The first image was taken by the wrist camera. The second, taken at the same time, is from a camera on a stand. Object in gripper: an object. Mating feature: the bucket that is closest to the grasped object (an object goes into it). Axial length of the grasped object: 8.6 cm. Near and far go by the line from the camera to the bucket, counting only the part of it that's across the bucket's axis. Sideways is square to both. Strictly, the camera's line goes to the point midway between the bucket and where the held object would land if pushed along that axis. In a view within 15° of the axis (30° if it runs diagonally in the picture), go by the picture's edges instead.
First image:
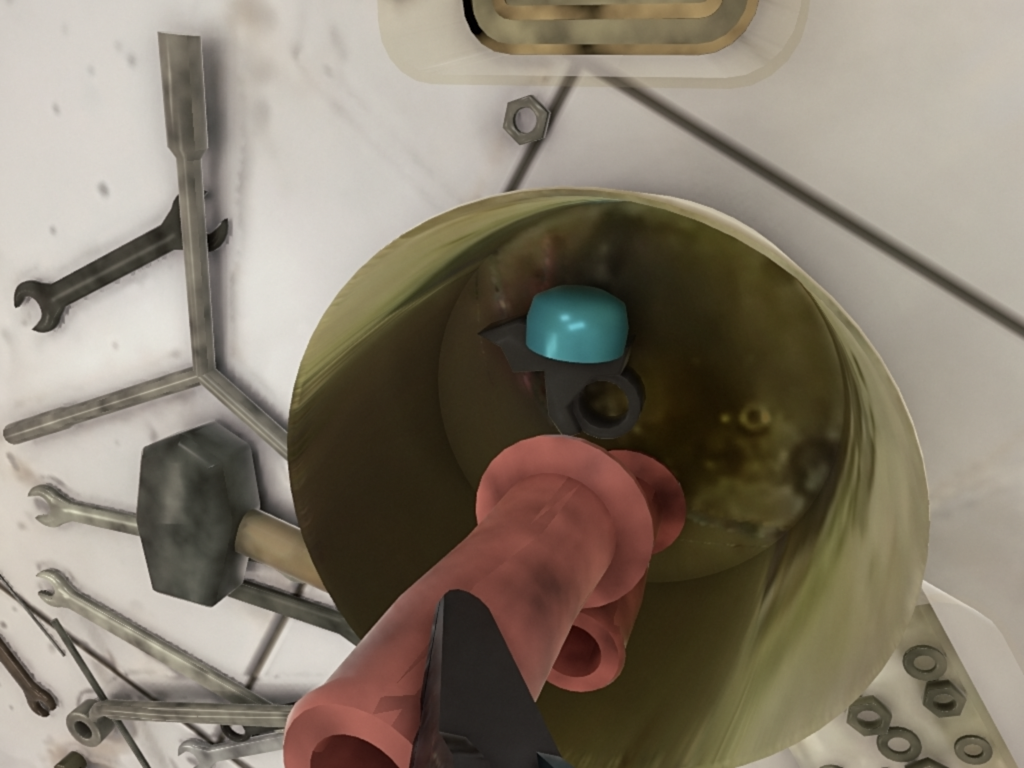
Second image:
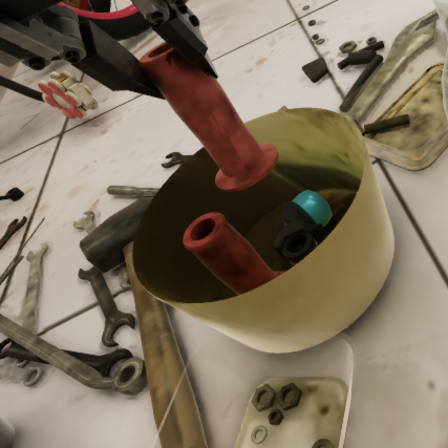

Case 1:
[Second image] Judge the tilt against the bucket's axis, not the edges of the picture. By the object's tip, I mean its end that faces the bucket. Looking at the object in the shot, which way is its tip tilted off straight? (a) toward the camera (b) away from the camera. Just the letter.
a

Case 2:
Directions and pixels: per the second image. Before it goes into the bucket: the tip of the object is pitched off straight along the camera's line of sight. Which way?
Toward the lens

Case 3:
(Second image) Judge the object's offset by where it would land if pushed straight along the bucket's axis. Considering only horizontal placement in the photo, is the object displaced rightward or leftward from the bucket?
It's displaced rightward.
